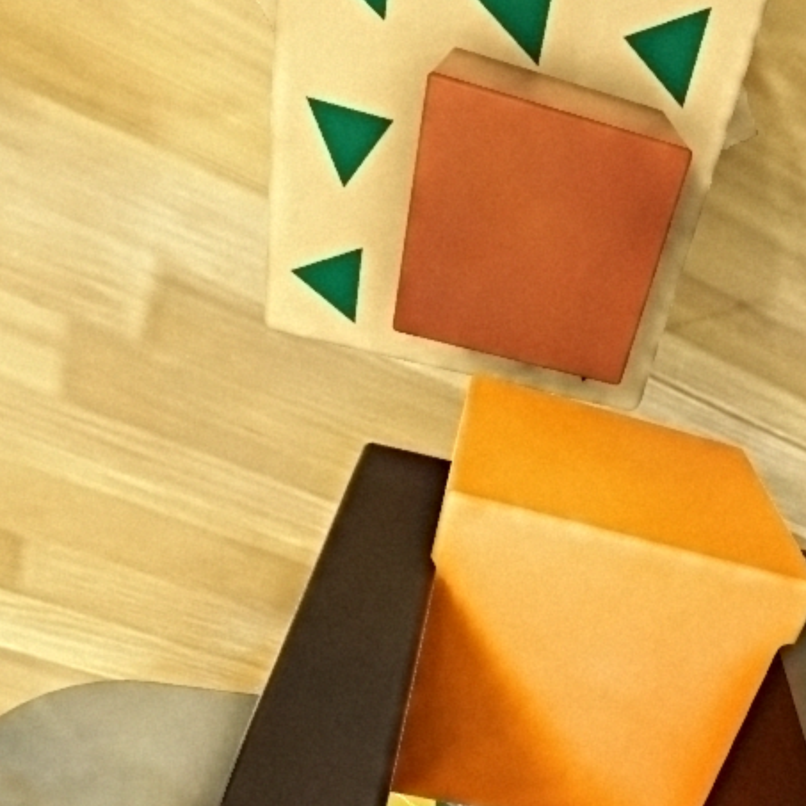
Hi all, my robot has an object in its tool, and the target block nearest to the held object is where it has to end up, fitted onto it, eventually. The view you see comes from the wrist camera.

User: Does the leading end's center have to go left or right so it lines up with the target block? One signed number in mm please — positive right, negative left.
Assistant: -3.2

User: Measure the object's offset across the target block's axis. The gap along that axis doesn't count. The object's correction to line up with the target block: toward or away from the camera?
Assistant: Toward

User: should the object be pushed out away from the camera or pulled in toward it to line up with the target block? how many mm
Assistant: pulled in toward the camera, 20.6 mm

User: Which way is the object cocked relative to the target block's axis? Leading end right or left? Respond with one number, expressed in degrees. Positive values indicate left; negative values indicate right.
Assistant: 1

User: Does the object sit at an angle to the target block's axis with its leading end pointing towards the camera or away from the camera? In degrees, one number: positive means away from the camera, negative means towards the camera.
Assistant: 6

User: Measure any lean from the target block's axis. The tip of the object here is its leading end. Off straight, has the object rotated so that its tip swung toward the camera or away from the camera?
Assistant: Away from the camera

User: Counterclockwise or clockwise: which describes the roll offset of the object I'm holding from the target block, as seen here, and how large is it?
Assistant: Clockwise, 2°.

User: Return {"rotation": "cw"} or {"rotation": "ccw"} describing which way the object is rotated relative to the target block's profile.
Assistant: {"rotation": "cw"}
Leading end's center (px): (571, 533)
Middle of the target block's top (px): (534, 246)
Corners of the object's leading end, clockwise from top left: (472, 370), (745, 447), (652, 666), (414, 611)
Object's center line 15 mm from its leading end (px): (578, 617)
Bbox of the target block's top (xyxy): [389, 68, 696, 389]
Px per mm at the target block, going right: 9.9

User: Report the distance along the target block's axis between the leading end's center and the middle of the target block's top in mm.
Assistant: Hard to tell from nearly end-on: roughly 14 to 25 mm. A side view would help.
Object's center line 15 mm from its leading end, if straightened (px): (576, 633)
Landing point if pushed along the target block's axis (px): (567, 433)
